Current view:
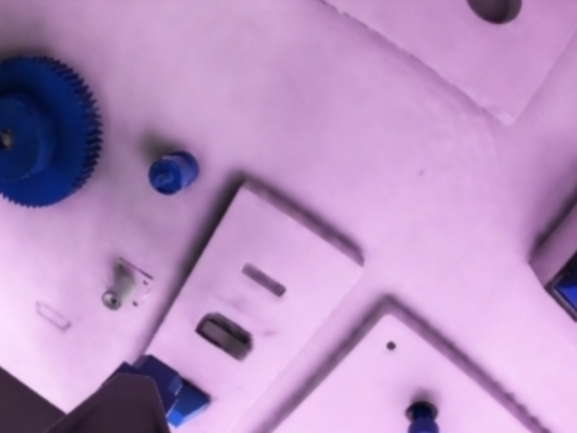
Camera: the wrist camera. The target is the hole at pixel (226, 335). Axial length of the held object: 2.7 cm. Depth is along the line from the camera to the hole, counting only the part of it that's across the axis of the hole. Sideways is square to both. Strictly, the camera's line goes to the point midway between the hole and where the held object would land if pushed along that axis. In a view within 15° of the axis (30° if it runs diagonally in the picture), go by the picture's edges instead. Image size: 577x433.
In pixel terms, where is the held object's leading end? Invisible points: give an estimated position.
(160, 372)
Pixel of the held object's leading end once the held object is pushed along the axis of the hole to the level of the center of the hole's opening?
(193, 324)
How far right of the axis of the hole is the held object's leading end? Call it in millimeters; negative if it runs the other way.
-13.0
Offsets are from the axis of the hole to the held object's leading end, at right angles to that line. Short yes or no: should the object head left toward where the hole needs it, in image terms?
No
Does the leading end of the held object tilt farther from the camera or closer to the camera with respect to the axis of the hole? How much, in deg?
0 degrees
